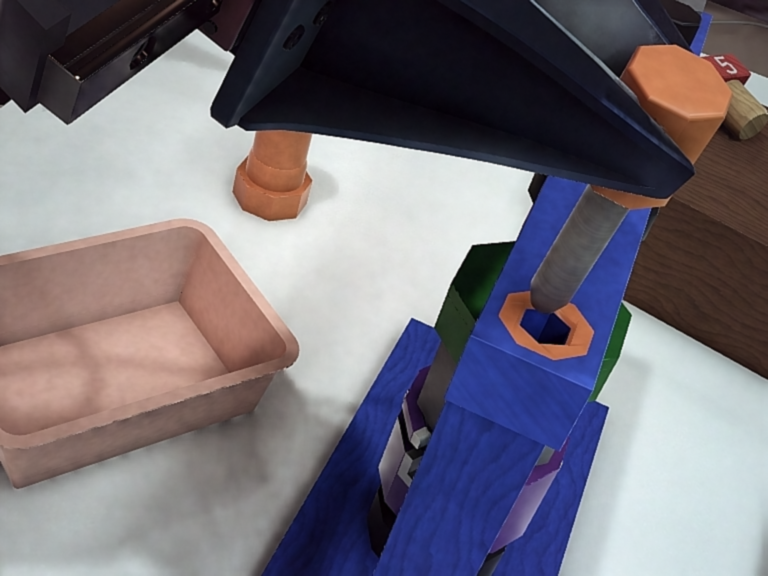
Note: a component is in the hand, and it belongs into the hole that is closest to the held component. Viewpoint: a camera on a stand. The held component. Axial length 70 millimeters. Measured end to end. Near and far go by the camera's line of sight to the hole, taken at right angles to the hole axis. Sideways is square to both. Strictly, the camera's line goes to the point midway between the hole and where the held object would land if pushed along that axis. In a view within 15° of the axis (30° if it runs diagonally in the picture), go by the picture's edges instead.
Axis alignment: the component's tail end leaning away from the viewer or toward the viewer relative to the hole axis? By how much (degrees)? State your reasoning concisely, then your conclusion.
If it were straight, the component would be seen about 52° from end-on
It's seen about 44° from end-on
Its tail end leans 52 - 44 = 8° toward the viewer, so its bottom points away from the viewer
So: Toward, 8°
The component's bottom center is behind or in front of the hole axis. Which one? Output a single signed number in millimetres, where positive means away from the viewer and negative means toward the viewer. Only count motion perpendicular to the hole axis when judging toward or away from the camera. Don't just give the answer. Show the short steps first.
Bottom at (542, 303), hole at (546, 323)
Gap along the axis ≈ 3.8 mm
Pushed straight in, it lands at (537, 314)
Its miss has a component of 4.1 px away from the viewer
Scale that way ≈ 2.65 px/mm
Offset = 4.1 / 2.65 = 1.5 mm
So: 1.5
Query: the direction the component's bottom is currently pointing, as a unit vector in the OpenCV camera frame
[-0.26, 0.60, 0.75]
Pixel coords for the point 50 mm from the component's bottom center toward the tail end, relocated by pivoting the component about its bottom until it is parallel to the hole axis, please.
(625, 127)
